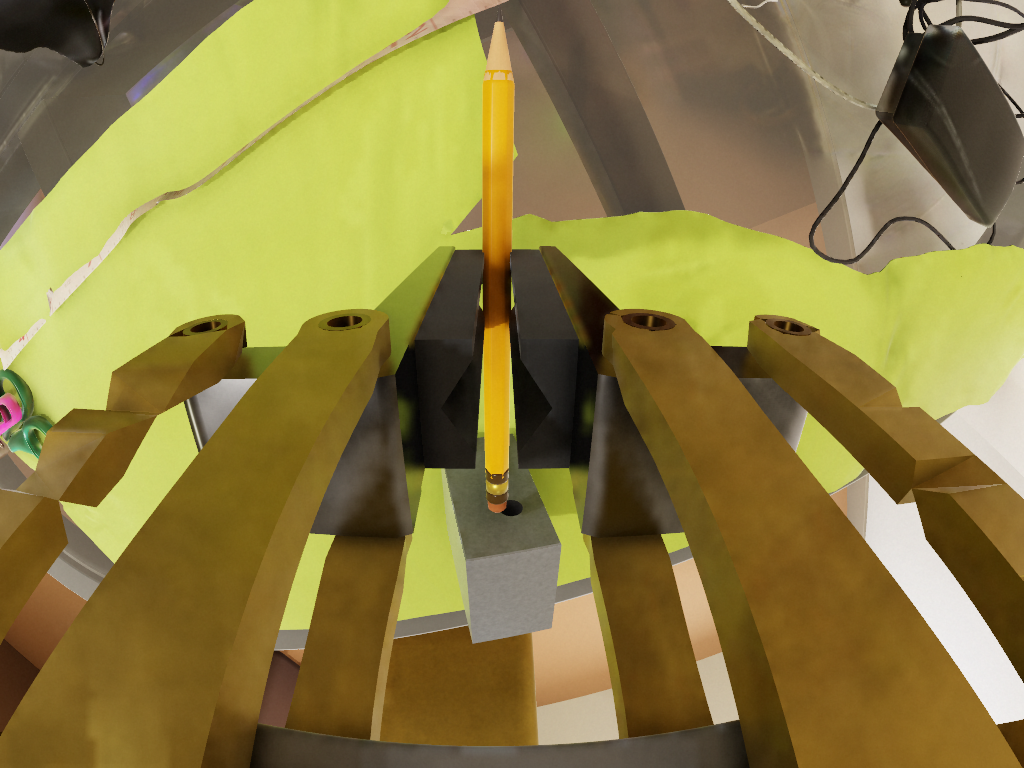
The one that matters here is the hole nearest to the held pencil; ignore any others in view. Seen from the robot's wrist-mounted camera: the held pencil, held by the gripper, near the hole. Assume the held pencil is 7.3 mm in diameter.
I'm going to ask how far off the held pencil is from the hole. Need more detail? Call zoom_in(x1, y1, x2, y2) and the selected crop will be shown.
zoom_in(400, 410, 560, 570)
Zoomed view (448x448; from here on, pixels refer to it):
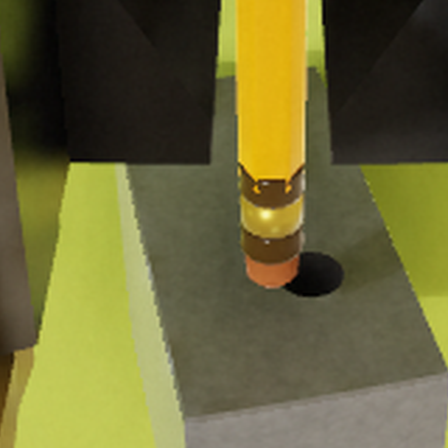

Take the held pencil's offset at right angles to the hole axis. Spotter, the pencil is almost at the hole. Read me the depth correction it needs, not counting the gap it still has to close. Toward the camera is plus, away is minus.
-6 mm

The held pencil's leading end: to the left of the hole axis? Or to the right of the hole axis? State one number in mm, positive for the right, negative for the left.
-5

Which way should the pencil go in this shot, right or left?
It should go right.

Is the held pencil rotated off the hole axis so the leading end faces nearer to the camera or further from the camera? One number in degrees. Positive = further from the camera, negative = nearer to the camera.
1

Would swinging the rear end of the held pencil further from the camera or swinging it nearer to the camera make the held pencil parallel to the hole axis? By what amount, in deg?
1 degree further
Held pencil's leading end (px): (272, 276)
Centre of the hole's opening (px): (310, 274)
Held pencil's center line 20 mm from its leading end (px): (271, 146)
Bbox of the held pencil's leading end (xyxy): [246, 259, 297, 294]
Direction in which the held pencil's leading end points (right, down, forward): [-0.01, 0.87, 0.50]
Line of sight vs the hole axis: 47 degrees
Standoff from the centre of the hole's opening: 6 mm
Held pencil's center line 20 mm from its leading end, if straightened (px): (270, 145)
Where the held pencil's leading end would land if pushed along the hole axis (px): (272, 310)
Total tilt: 1 degree
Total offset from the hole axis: 8 mm
